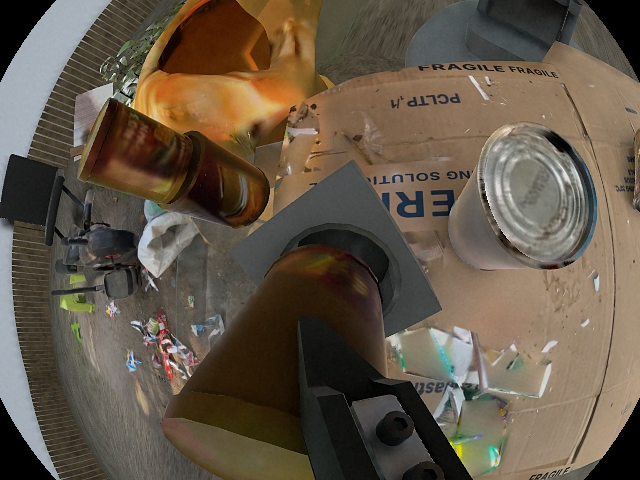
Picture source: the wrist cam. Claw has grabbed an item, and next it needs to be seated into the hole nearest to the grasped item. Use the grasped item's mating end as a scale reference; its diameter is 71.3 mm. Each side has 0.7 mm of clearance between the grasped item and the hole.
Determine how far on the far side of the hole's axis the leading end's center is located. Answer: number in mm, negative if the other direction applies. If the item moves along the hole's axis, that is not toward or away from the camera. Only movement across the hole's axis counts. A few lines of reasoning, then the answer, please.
Leading end at (322, 298), hole at (337, 284)
Gap along the axis ≈ 10.6 mm
Pushed straight in, it lands at (324, 289)
Its miss has a component of 7.5 px farther from the camera
Scale that way ≈ 1.35 px/mm
Offset = 7.5 / 1.35 = 5.6 mm
Answer: +5.6
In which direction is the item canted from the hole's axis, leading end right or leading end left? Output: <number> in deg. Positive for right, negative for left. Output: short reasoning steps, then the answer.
Leading end at (322, 298)
50 mm back along its center line: (305, 357)
If it were straight, that would be at (304, 358)
The difference has a component of 1.0 px right
At about 2.3 px/mm, that's 1.0 / 2.3 = 0.4 mm
Its rear end leans asin(0.4 / 50) = 0° that way
Answer: 0
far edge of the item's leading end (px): (312, 340)
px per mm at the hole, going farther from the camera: 1.4
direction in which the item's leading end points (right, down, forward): [0.15, -0.32, 0.94]
